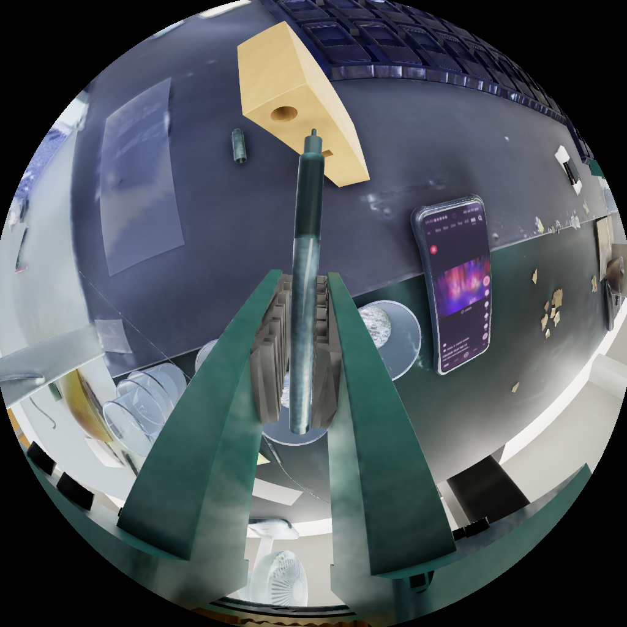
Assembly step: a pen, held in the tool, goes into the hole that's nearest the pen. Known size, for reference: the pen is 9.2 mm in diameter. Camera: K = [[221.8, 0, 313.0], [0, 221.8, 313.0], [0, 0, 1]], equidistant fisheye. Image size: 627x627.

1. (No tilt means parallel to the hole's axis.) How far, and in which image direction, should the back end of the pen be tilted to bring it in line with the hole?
14° to the right
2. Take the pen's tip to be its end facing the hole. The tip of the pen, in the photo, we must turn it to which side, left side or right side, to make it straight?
left
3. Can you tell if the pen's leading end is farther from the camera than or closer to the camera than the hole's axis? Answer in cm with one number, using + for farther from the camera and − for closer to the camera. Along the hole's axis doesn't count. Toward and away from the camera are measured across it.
0.6
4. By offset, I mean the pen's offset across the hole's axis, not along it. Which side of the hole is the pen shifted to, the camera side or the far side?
The far side, 6 mm.
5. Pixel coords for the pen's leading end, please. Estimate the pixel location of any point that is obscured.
(314, 128)
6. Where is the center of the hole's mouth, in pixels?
(284, 114)
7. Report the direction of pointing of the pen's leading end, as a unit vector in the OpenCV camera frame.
[0.05, -0.97, -0.22]
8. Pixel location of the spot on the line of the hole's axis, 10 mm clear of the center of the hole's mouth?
(288, 133)
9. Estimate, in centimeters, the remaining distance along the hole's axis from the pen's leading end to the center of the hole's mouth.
0.6 cm
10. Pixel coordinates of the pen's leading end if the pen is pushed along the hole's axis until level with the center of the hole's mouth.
(311, 117)
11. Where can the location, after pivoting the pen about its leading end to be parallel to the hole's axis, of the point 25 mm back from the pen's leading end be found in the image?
(327, 183)
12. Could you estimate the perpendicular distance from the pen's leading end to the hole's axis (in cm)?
1.1
